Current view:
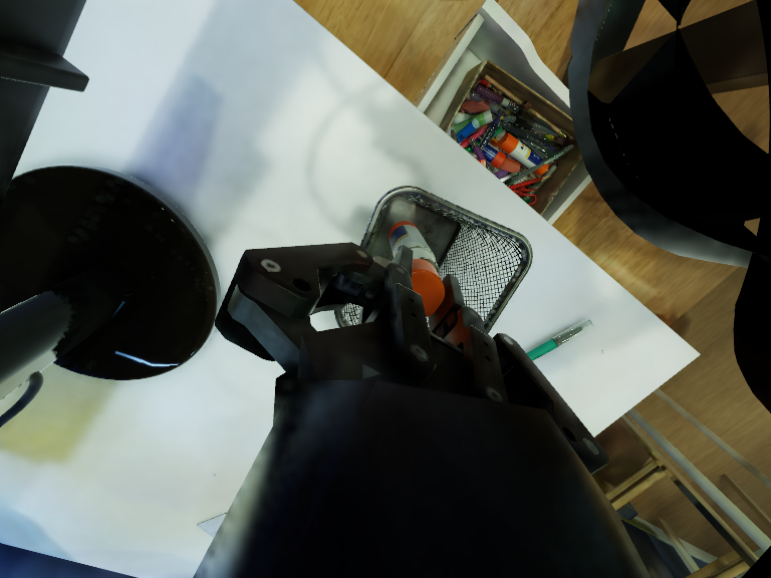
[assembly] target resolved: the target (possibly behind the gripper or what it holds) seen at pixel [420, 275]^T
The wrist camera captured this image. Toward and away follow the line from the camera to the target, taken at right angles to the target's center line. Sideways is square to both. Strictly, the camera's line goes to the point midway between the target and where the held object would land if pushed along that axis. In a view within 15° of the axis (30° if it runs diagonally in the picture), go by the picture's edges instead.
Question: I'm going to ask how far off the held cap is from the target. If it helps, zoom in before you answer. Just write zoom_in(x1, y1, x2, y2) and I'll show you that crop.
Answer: zoom_in(370, 210, 480, 320)
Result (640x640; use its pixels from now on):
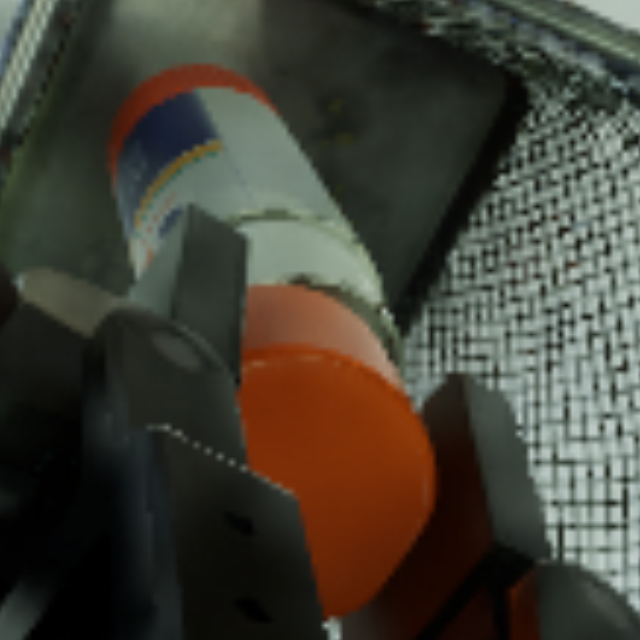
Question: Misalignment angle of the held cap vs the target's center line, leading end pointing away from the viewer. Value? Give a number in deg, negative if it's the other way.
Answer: 7
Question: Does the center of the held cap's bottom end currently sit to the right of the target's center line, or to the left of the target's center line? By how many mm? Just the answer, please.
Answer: 4.2 mm left
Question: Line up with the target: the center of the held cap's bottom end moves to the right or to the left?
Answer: right
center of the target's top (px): (295, 381)
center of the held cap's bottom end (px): (263, 413)
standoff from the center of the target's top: 6.9 mm
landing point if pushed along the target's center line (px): (254, 388)
